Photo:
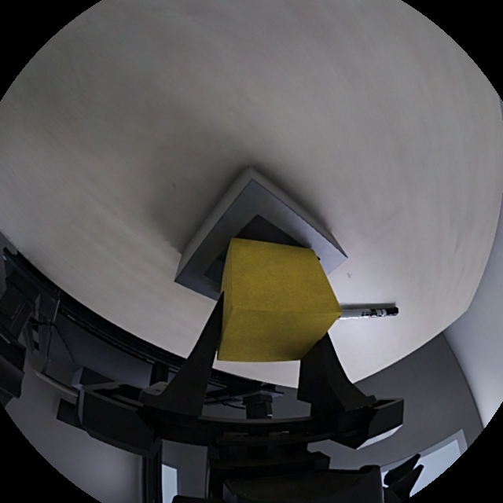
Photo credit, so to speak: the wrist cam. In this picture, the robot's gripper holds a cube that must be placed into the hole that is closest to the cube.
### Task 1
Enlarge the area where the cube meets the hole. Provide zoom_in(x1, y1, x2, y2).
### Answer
zoom_in(150, 200, 350, 400)
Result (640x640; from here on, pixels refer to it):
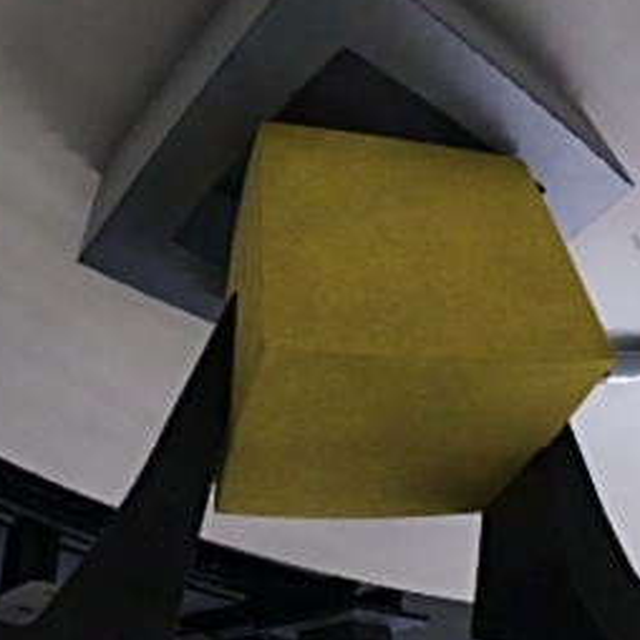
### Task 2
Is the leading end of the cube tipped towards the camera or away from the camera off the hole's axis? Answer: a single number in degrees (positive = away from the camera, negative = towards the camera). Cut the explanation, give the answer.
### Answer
0
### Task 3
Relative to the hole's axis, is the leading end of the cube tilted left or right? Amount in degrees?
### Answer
1° right
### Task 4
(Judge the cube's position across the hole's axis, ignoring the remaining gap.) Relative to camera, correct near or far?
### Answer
Near
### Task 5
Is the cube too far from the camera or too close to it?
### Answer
Too far from the camera, by 6.8 mm.
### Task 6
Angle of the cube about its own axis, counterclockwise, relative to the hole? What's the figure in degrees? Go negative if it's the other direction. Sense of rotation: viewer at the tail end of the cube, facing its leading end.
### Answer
+26
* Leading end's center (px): (364, 239)
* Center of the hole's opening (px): (360, 217)
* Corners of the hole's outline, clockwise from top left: (340, 38), (550, 191), (374, 336), (166, 241)
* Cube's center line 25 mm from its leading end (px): (377, 319)
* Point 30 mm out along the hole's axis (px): (378, 315)
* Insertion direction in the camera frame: [-0.08, -0.60, 0.79]
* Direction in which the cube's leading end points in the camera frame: [-0.06, -0.60, 0.80]
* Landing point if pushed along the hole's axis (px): (364, 238)
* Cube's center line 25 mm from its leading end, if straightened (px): (378, 319)
